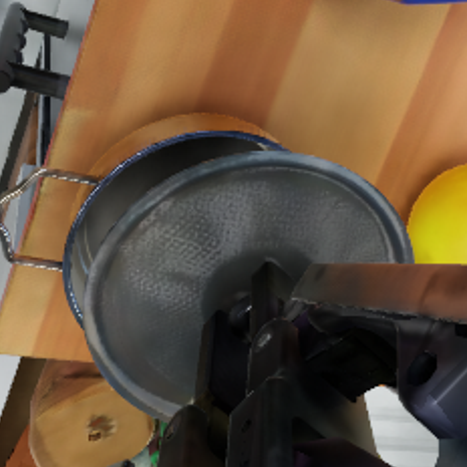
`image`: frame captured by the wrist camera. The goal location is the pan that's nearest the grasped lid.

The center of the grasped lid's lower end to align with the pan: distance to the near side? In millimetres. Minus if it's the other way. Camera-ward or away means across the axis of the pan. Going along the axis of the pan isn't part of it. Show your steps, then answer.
Leading end at [256, 298], pan at [206, 257]
Gap along the axis ≈ 46.4 mm
Pushed straight on, it lands at [220, 223]
Its miss has a component of 24.6 px to the near side
Scale that way ≈ 2.33 px/mm
Offset = 24.6 / 2.33 = 10.6 mm
=> -10.6
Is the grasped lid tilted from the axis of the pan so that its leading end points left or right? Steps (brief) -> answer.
Leading end at [256, 298]
10 mm back along its center line: [261, 320]
If it were straight, that would be at [265, 319]
The difference has a component of 4.9 px left
At about 3.57 px/mm, that's 4.9 / 3.57 = 1.4 mm
Its tail end leans asin(1.4 / 10) = 8° that way, so its leading end points right
=> right
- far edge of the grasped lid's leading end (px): [303, 411]
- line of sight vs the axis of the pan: 34°
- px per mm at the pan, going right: 2.8
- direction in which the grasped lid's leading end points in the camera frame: [-0.21, -0.34, 0.92]
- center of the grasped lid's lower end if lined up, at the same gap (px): [238, 338]
